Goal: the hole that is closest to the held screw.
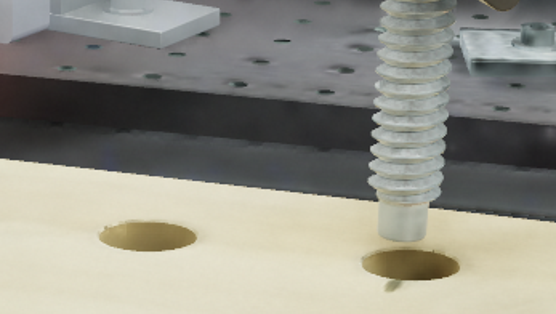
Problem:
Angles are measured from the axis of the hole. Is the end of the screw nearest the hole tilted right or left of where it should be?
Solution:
left

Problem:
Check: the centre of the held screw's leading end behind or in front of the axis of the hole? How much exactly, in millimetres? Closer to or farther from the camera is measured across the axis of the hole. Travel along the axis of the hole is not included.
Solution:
5.2 mm behind

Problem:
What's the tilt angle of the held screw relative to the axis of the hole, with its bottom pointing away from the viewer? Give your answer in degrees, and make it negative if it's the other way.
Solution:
-0.7

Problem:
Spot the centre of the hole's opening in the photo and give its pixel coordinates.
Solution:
[411, 263]

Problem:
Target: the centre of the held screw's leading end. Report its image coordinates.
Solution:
[401, 236]

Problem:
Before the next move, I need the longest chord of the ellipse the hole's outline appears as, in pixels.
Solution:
98

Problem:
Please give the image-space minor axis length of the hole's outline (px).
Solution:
33

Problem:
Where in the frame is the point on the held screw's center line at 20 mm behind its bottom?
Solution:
[411, 106]

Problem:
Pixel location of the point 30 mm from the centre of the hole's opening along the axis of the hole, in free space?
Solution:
[418, 67]

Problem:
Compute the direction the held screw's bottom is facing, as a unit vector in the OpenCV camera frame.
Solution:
[-0.09, 0.95, 0.29]

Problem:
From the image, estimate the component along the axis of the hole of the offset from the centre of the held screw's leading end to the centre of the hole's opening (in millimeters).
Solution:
2.5

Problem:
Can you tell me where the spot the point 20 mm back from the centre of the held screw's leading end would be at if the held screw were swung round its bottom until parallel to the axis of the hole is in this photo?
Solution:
[406, 106]

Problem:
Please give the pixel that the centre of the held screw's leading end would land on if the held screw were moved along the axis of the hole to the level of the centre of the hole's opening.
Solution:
[400, 251]
